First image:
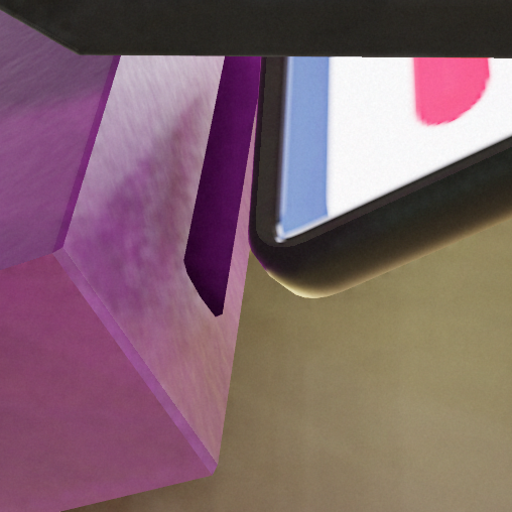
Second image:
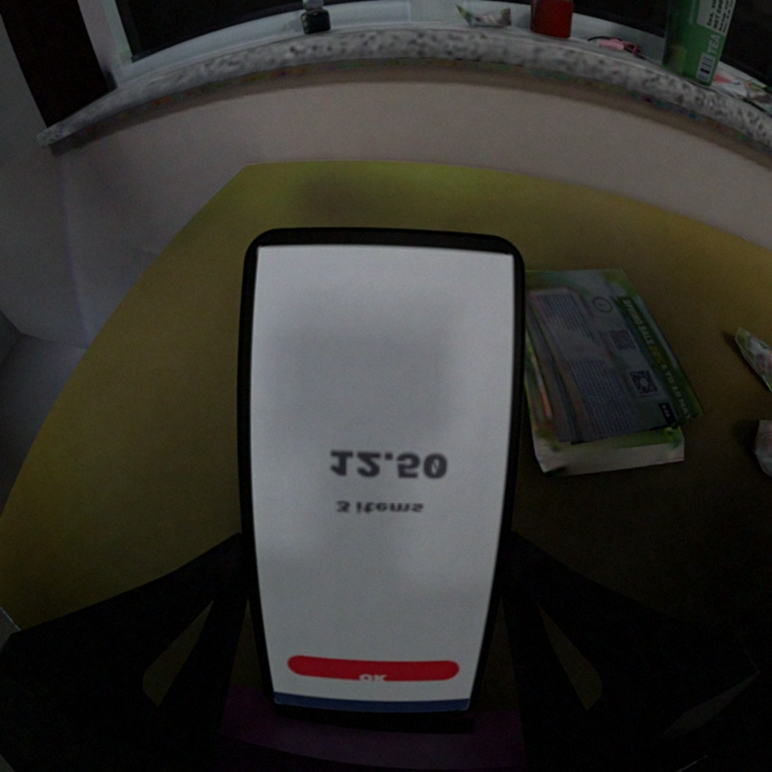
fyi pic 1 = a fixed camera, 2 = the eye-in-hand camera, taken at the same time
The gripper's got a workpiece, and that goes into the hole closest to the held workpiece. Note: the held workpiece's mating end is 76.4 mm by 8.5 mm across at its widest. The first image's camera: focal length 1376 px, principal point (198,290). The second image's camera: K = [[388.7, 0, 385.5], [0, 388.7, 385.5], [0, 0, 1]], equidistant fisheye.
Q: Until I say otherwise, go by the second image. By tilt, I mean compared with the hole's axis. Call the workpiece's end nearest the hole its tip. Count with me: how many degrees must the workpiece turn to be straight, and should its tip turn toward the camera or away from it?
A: 10 degrees, toward the camera.
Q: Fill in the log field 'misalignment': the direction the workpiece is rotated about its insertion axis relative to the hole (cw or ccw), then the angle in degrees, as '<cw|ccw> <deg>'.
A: ccw 6
